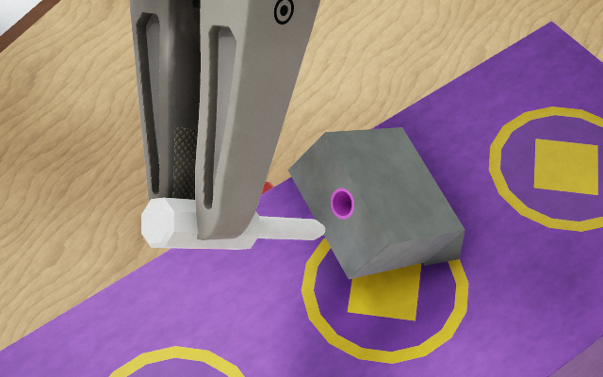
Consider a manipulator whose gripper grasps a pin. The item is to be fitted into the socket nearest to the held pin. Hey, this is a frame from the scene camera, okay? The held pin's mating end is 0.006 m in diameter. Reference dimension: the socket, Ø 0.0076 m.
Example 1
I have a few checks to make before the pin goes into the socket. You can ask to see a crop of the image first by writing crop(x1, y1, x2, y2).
crop(230, 100, 410, 280)
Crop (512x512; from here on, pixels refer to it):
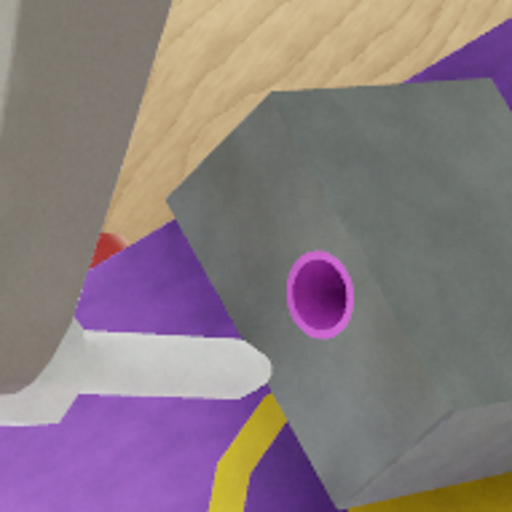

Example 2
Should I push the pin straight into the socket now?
Not yet. Tilt the pin's tail end 8° down in the image and 2° away from the camera, pivoting on its leading end. Shift the pin 6.8 mm up in the image and 2.7 mm away from the camera. Then push it straight in.
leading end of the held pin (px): x=261, y=370
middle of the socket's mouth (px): x=319, y=295
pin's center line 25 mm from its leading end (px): x=91, y=362
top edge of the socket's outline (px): x=314, y=259
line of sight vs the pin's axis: 40°
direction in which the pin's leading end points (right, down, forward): [0.66, 0.06, 0.75]
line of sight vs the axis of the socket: 41°
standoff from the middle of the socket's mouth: 13.8 mm
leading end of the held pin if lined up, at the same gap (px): x=232, y=307
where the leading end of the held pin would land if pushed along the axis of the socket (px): x=348, y=355
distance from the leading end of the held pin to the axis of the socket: 7.3 mm
